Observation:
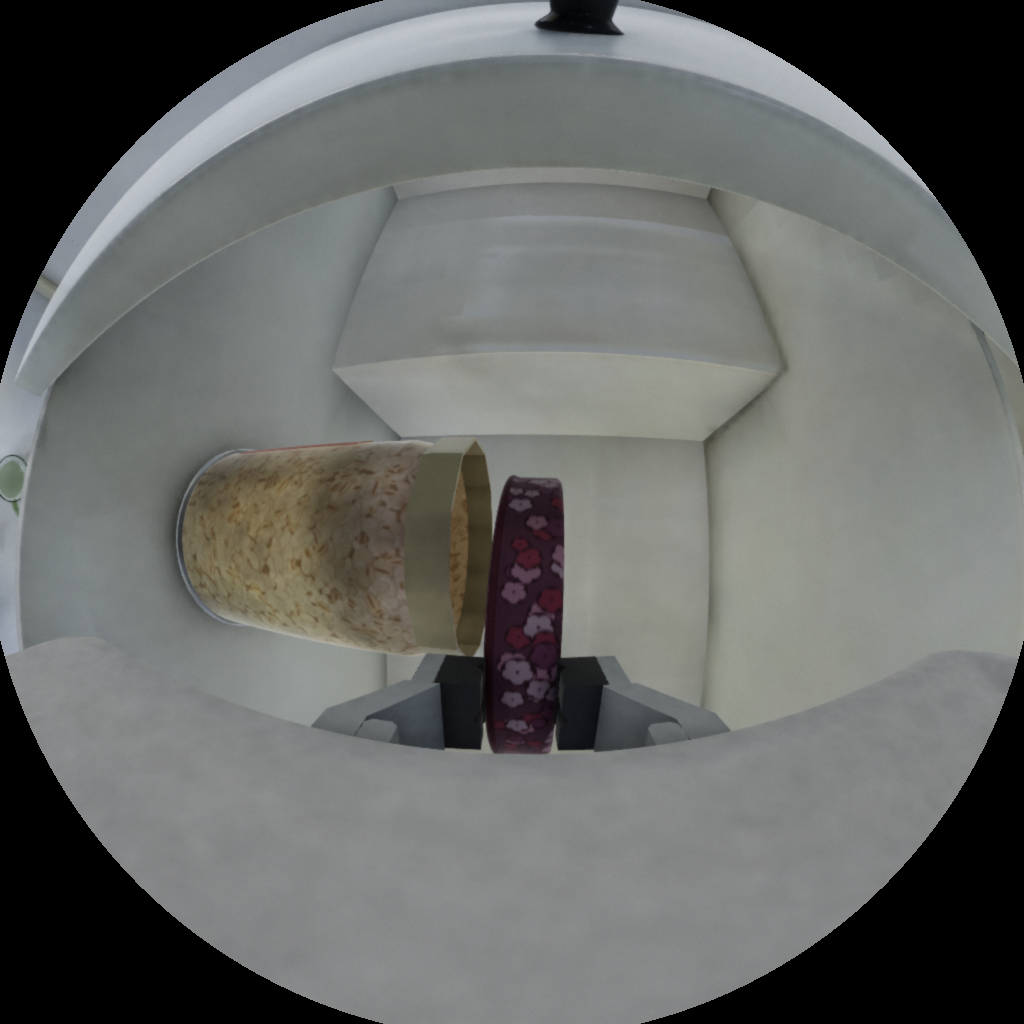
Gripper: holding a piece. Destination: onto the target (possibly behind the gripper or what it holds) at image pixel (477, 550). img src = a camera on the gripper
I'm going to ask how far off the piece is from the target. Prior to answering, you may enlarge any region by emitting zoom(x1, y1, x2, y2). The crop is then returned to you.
zoom(150, 400, 730, 980)
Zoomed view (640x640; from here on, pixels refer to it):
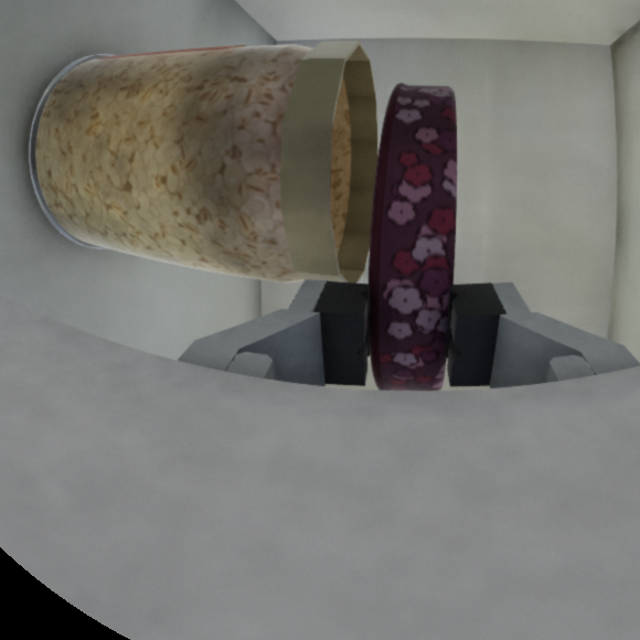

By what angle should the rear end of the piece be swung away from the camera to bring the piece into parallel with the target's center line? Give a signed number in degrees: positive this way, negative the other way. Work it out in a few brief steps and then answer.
If it were straight, the piece would be seen about 84° from end-on
It's seen about 84° from end-on
Its rear end leans 84 - 84 = 0°
Final answer: 0

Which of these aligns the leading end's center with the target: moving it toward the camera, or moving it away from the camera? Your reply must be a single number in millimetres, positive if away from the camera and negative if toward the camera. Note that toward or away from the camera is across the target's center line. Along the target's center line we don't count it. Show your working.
Leading end at (393, 237), target at (361, 166)
Gap along the axis ≈ 15.1 mm
Pushed straight on, it lands at (349, 235)
Its miss has a component of 8.4 px toward the camera
Scale that way ≈ 0.53 px/mm
Offset = 8.4 / 0.53 = 15.8 mm
Final answer: 15.8

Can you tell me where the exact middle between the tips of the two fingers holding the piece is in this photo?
(408, 308)

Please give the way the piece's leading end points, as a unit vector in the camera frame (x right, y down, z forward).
[-0.99, -0.03, 0.10]

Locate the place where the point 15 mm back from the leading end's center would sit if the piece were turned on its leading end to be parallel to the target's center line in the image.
(438, 239)
